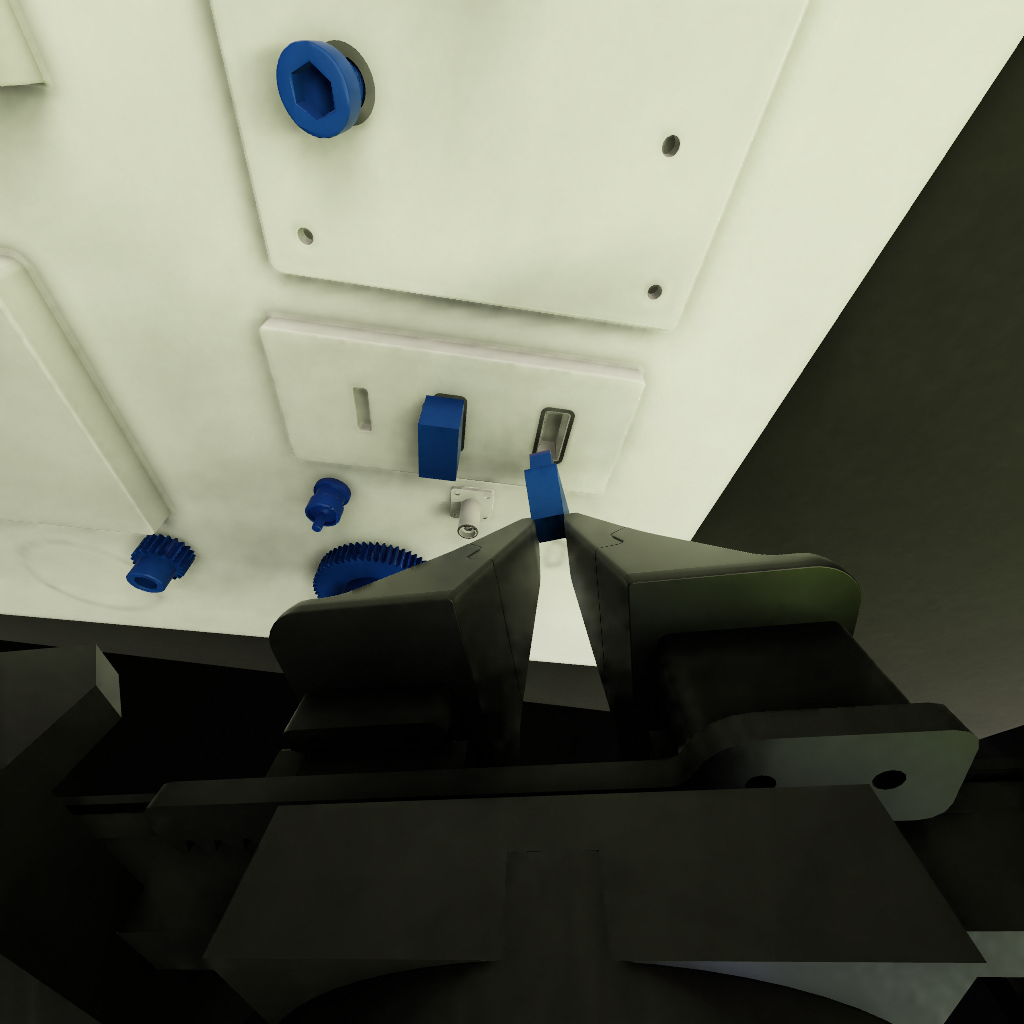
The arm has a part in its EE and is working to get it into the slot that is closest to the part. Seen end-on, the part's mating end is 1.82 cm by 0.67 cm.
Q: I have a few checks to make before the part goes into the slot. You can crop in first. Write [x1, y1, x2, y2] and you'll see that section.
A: [440, 350, 650, 560]
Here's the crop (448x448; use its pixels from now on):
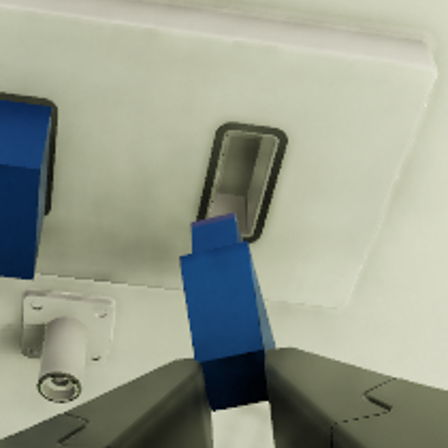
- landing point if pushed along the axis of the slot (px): [224, 207]
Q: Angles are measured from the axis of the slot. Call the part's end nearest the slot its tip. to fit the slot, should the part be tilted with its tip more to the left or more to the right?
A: right
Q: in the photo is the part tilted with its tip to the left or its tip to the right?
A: left
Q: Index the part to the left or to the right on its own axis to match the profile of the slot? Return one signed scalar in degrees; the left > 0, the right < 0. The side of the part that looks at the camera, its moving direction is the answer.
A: -24
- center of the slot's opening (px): [239, 186]
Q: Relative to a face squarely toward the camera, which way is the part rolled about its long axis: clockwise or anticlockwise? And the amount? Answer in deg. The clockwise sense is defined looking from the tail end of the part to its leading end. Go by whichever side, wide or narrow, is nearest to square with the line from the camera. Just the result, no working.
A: anticlockwise, 9 deg
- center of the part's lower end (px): [226, 264]
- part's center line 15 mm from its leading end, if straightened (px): [229, 333]
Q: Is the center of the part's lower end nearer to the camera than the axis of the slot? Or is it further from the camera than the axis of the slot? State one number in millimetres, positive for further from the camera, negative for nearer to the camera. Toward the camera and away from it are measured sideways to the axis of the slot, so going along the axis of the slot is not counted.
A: 4
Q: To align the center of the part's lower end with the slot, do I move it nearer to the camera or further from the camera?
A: nearer
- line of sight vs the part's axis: 37 deg
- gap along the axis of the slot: 14 mm
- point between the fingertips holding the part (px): [243, 376]
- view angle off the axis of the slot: 37 deg
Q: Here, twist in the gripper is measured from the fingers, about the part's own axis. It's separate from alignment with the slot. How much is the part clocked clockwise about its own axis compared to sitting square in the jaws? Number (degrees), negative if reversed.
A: -7
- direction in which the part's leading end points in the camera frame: [0.00, -0.67, 0.74]
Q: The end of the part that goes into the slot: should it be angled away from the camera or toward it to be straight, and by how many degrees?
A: Toward the camera, 4°
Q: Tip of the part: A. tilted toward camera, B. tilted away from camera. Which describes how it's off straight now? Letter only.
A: B
